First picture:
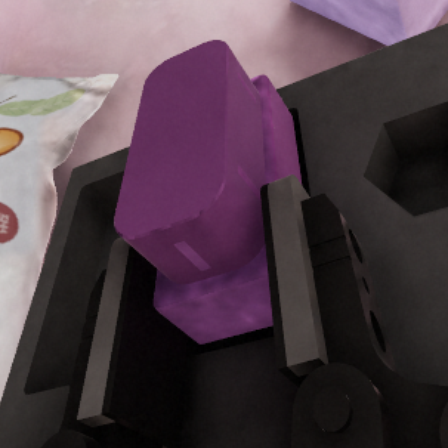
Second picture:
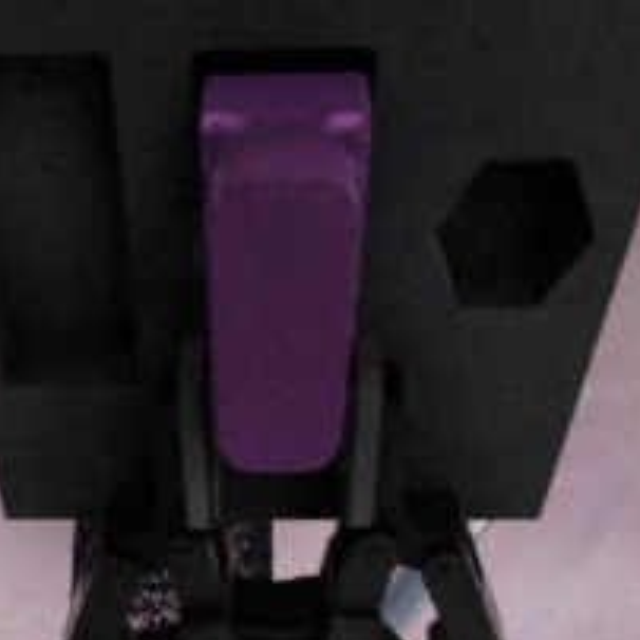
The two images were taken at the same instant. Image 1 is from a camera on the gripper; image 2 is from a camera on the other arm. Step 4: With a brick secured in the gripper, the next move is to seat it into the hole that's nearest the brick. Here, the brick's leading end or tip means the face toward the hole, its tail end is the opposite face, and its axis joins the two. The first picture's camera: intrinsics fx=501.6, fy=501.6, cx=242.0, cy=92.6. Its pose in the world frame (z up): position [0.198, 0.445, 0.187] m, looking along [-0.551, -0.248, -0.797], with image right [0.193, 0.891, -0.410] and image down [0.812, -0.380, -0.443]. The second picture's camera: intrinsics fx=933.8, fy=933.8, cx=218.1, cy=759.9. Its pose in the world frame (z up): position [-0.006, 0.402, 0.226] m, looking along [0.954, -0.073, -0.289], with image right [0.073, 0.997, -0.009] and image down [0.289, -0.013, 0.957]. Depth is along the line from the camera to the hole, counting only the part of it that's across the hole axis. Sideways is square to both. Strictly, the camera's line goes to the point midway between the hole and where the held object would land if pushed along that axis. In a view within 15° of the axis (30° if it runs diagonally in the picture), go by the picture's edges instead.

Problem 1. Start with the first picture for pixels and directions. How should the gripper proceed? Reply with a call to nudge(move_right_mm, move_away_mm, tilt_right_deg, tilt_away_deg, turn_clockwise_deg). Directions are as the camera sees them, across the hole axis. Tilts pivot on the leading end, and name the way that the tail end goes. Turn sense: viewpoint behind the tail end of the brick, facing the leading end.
nudge(-0.2, 1.6, 0, -2, 1)

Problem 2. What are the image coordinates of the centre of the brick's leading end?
(251, 212)

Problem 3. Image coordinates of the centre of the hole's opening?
(250, 212)

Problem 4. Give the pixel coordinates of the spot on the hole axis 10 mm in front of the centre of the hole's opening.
(233, 191)

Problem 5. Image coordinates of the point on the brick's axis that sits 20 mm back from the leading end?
(214, 166)

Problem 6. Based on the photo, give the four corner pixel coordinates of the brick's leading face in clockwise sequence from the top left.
(207, 146), (292, 113), (320, 313), (195, 346)

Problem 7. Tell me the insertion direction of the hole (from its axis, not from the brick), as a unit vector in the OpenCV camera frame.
[0.45, 0.67, 0.59]

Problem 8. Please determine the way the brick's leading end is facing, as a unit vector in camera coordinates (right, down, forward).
[0.46, 0.68, 0.56]

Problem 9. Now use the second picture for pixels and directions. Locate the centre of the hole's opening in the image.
(277, 240)

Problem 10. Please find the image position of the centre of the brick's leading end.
(281, 250)

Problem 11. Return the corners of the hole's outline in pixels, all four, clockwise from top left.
(187, 50), (378, 47), (345, 384), (201, 385)

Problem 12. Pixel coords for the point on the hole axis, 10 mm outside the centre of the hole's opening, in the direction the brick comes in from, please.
(277, 265)

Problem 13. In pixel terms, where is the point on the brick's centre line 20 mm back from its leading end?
(281, 299)

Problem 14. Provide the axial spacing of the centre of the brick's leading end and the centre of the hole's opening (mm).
2

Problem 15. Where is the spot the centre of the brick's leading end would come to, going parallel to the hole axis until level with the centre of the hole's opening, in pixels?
(281, 246)

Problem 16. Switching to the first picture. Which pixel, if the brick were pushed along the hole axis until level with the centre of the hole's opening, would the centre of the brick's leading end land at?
(254, 215)

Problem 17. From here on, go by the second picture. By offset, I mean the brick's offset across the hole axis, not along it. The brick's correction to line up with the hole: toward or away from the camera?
Toward

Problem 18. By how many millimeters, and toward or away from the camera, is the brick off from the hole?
1 mm away from the camera.
